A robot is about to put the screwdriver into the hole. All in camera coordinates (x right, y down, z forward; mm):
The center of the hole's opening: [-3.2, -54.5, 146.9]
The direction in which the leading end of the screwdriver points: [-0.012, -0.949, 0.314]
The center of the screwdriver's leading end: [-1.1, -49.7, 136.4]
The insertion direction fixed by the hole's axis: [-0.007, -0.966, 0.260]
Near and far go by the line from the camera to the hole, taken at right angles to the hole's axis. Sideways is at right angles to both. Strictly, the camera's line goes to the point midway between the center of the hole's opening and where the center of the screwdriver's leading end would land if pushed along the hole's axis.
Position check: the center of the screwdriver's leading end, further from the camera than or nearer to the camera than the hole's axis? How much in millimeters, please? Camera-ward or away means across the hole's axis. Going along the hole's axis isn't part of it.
9 mm nearer
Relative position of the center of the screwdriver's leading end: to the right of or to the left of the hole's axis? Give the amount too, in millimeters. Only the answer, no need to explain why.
2 mm right
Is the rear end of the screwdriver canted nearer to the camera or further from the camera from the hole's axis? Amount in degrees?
3 degrees nearer
